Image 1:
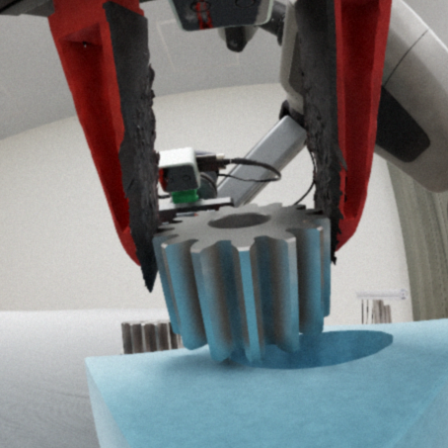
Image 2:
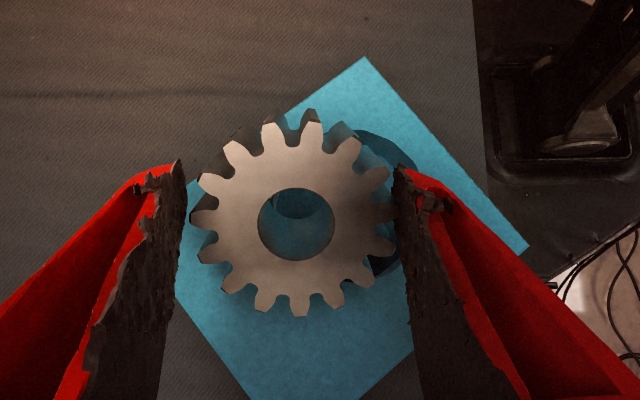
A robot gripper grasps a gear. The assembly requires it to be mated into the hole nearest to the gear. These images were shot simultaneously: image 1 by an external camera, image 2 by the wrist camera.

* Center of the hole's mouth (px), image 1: [311, 345]
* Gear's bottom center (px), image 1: [250, 312]
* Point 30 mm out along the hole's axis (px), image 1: [300, 237]
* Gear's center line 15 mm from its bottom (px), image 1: [244, 260]
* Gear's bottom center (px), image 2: [296, 191]
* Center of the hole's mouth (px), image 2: [351, 203]
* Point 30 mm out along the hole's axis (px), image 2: [369, 177]
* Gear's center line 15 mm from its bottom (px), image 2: [296, 209]
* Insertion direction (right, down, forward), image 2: [-0.06, 0.19, 0.98]
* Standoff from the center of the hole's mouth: 11.0 mm
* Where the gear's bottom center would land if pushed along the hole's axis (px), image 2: [296, 199]
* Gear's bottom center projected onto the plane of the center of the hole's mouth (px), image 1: [253, 351]
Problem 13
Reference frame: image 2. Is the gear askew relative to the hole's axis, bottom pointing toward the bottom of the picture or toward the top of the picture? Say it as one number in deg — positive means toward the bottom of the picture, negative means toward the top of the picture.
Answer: -27.6
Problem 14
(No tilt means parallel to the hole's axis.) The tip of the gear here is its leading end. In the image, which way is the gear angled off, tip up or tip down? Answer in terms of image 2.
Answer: Tip up
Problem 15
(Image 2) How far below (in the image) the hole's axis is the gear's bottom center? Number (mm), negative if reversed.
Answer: -0.9
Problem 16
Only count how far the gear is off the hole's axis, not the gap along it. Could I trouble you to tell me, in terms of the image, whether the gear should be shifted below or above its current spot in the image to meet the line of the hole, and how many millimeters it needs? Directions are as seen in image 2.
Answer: Below, 0.9 mm
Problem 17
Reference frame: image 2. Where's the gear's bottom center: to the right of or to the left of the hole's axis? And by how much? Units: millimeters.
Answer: 15.6 mm left
